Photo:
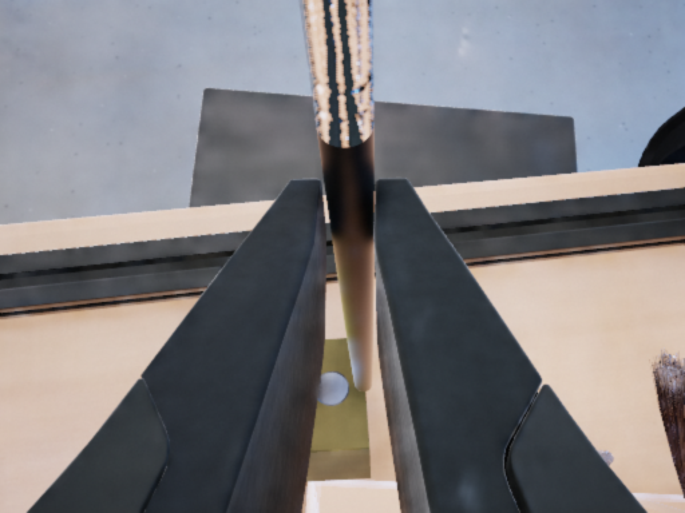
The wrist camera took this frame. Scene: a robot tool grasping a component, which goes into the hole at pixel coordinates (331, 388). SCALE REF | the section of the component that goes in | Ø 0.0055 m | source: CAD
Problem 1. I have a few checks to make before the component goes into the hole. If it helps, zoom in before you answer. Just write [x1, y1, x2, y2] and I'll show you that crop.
[290, 310, 440, 460]
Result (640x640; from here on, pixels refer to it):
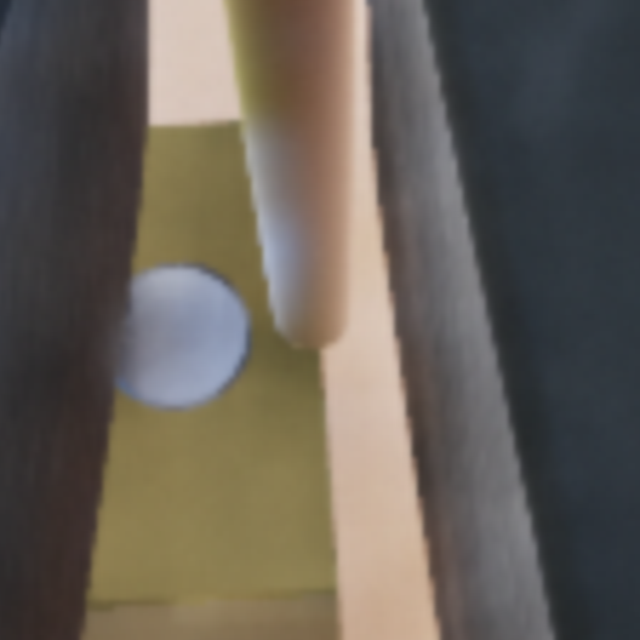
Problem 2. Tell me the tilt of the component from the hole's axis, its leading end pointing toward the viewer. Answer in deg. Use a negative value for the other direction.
-4
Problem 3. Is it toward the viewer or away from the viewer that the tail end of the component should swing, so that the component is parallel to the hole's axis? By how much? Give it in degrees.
away, 4°
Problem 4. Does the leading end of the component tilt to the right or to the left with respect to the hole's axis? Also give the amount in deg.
right, 1°
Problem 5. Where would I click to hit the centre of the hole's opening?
[176, 334]
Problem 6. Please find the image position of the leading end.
[313, 316]
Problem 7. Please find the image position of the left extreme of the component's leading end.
[274, 321]
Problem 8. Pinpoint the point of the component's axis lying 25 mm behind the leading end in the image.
[304, 196]
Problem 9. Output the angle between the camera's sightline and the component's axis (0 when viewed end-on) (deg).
14°
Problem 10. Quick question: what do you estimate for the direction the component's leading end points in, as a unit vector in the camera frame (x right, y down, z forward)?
[0.05, 0.46, 0.89]
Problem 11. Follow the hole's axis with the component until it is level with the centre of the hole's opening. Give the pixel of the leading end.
[313, 327]
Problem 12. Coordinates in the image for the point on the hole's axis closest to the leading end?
[174, 324]
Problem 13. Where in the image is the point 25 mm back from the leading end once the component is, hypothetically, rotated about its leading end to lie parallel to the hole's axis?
[305, 164]
